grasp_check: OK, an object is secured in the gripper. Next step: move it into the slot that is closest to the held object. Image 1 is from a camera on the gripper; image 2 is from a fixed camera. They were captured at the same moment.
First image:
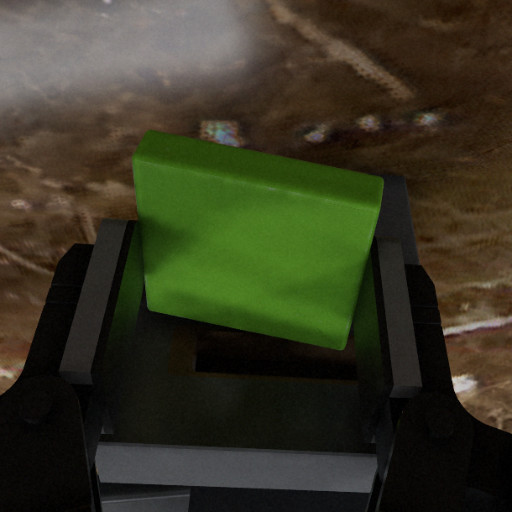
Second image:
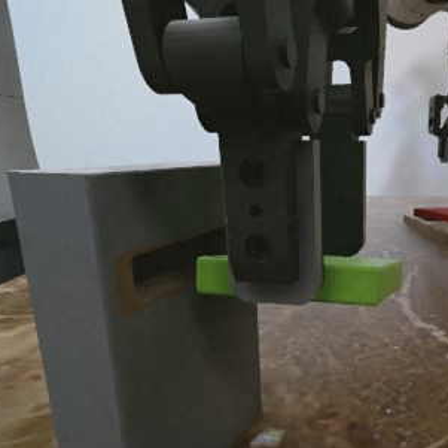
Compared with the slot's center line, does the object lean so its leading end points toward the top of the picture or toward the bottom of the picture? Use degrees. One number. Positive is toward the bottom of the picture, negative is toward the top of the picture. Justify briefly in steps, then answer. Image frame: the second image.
Leading end at (235, 269)
30 mm back along its center line: (330, 275)
If it were straight, that would be at (329, 277)
The difference has a component of 1.1 px toward the top of the picture
At about 3.41 px/mm, that's 1.1 / 3.41 = 0.3 mm
Its back end leans asin(0.3 / 30) = 1° that way, so its leading end points toward the bottom of the picture
Final answer: 1

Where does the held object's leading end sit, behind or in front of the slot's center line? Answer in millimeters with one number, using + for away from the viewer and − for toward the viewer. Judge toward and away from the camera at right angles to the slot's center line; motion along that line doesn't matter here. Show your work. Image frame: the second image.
The second image: leading end at (235, 269), slot at (190, 258)
The first image: leading end at (249, 316), slot at (297, 356)
Let g be the gap along the axis, d the offset away from the second image's camera, and s the offset downward in the second image
s ≈ 2.3 mm
In the second image it looks 13.3 mm out along the axis: 0.86 g + 0.51 d = 13.3
In the first image it looks -13.4 mm across the axis (right is positive): -1.0 d + 0.09 s = -13.4
Solving: g = 7.4 mm, d = 13.6 mm
Final answer: 13.6

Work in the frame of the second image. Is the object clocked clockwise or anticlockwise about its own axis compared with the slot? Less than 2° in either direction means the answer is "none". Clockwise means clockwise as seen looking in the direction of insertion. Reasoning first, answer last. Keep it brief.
Across its leading end, its midline runs from (235, 285) to (236, 254)
Matched to the slot, that would run from (236, 285) to (234, 254)
So it's rolled about 10° clockwise
Final answer: Clockwise

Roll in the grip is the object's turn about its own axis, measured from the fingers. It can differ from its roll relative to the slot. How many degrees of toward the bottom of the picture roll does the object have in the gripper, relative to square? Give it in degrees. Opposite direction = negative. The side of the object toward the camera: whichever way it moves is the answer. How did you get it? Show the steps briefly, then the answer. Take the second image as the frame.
Across its leading end, its midline runs from (235, 285) to (236, 254)
Square in the fingers, that would run from (236, 285) to (234, 254)
So it's rolled about 10° toward the top of the picture
Final answer: -10
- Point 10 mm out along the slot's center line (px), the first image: (302, 332)
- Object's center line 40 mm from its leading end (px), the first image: (259, 198)
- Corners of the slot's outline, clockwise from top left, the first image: (196, 329), (395, 342), (400, 383), (191, 371)
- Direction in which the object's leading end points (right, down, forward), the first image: [-0.12, 0.69, 0.72]
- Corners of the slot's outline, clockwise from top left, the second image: (130, 256), (230, 224), (232, 260), (136, 306)
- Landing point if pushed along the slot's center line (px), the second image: (214, 268)
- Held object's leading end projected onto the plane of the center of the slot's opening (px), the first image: (247, 334)

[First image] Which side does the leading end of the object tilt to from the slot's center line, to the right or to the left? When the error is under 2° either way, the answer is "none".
none

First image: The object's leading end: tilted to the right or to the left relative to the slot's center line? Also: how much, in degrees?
0°

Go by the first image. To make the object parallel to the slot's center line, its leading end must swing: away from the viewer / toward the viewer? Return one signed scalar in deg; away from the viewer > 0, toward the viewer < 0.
-1
